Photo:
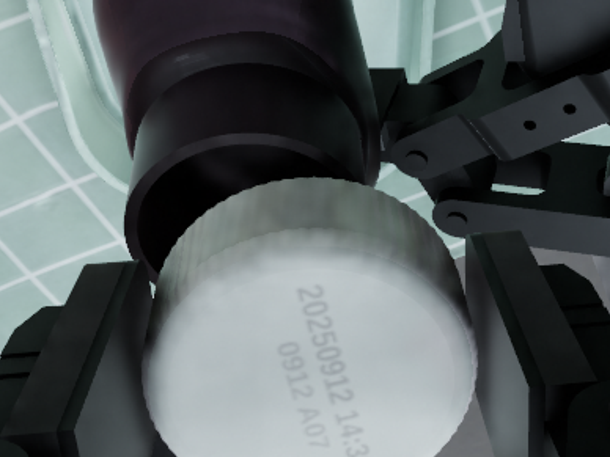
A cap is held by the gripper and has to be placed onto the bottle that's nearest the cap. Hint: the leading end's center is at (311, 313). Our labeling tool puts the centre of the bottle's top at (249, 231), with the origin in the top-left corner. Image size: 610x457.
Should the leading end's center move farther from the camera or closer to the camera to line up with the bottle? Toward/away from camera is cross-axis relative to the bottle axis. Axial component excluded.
Closer
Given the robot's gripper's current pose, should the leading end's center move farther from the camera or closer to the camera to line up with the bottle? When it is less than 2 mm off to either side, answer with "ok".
Closer
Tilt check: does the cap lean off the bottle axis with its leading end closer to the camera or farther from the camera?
Farther
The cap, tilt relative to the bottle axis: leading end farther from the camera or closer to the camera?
Farther
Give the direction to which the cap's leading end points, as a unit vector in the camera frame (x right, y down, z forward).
[-0.11, -0.44, 0.89]
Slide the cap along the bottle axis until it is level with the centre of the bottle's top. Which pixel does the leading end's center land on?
(307, 247)
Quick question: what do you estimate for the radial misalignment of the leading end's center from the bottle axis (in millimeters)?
8.9 mm
